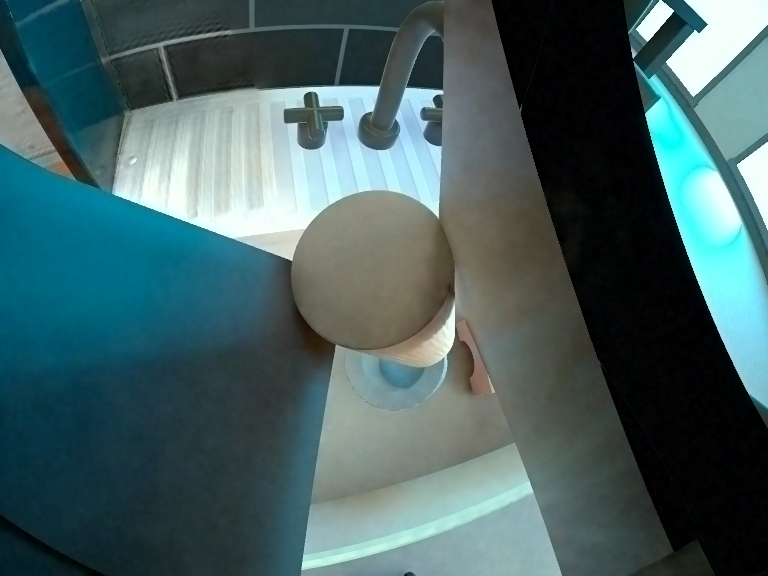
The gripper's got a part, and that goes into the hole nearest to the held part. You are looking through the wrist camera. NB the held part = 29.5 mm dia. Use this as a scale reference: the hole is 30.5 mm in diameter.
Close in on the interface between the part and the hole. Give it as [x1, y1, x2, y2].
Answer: [310, 230, 520, 440]
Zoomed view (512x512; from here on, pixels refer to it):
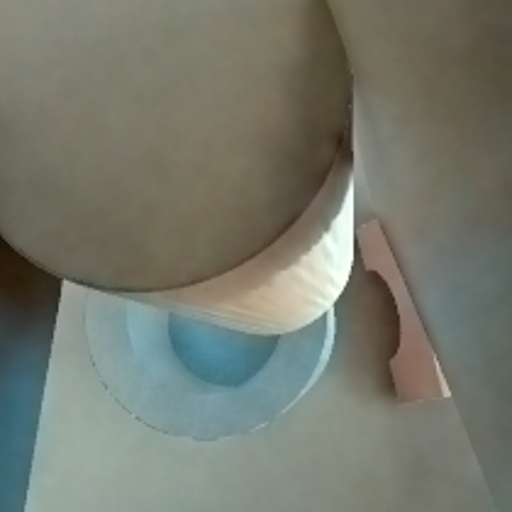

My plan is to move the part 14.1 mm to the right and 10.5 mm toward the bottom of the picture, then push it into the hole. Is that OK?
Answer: Not yet. That move goes the wrong way. Move the part 14.1 mm to the left and 10.5 mm toward the bottom of the picture. Then push it straight in.

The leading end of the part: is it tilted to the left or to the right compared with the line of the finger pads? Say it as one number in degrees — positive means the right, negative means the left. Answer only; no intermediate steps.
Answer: -1
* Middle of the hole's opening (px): [203, 315]
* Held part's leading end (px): [267, 249]
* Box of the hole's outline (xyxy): [127, 238, 282, 394]
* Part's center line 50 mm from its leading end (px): [224, 193]
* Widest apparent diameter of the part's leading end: 171 px
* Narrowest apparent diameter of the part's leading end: 167 px

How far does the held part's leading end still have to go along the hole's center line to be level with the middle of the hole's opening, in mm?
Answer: Can't tell exactly when looking along the axis: probably 13 to 31 mm. A side view would help.
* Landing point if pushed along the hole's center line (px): [275, 260]
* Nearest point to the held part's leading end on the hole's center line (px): [187, 311]
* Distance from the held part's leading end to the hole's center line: 17.6 mm
